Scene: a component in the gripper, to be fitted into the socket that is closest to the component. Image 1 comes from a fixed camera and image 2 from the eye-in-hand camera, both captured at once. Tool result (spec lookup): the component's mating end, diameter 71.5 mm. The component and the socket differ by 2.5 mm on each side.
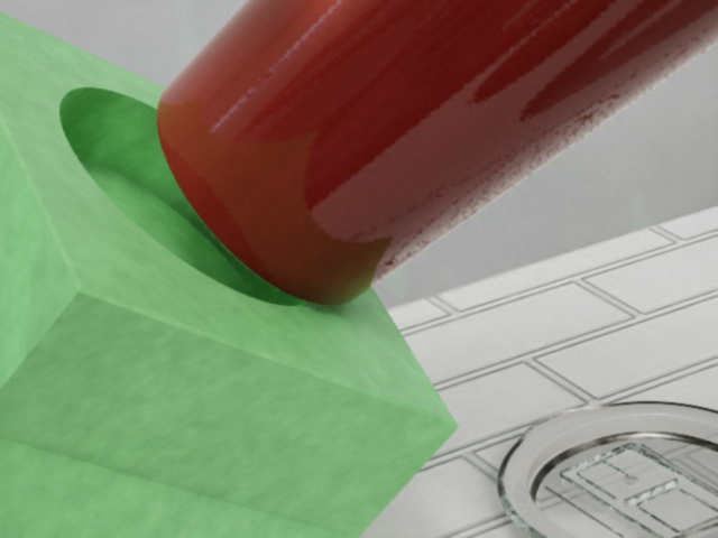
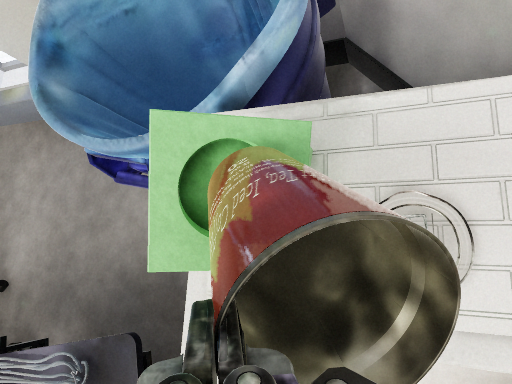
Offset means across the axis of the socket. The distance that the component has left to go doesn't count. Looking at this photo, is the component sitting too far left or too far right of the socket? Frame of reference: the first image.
It's sitting too far right.
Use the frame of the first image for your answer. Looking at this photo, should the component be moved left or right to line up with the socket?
It should be moved left.
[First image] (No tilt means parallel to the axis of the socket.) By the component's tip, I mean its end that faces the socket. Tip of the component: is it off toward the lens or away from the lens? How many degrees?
Away from the lens, 8°
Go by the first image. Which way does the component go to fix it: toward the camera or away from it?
Toward the camera, 11 mm.
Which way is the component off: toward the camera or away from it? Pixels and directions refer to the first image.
Away from the camera, 11 mm.
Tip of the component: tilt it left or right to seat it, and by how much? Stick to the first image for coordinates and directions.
Right by 8°
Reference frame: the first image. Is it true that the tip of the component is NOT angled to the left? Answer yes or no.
no
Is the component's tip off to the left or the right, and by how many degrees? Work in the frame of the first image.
The left, 8°
